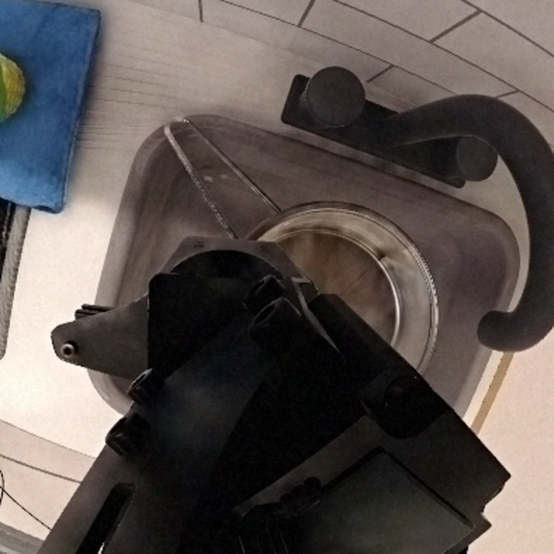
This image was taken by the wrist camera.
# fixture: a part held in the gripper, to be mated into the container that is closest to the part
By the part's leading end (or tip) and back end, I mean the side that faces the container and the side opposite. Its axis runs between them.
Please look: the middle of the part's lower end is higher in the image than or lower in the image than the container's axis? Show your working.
Leading end at (317, 316), container at (325, 325)
Gap along the axis ≈ 27.7 mm
Pushed straight in, it lands at (305, 300)
Its miss has a component of 26.8 px up in the image
Scale that way ≈ 1.74 px/mm
Offset = 26.8 / 1.74 = 15.4 mm
Answer: Higher
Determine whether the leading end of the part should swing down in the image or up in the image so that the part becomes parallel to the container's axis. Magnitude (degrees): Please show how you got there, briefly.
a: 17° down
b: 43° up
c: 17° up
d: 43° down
Leading end at (317, 316)
10 mm back along its center line: (323, 317)
If it were straight, that would be at (322, 323)
The difference has a component of 6.1 px up in the image
At about 2.09 px/mm, that's 6.1 / 2.09 = 2.9 mm
Its back end leans asin(2.9 / 10) = 17° that way, so its leading end points down in the image
Answer: c
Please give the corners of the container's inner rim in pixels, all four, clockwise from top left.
(166, 113), (522, 238), (434, 458), (90, 395)
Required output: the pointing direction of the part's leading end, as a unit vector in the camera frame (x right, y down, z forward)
[-0.17, 0.28, 0.95]
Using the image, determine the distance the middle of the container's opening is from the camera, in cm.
23.0 cm
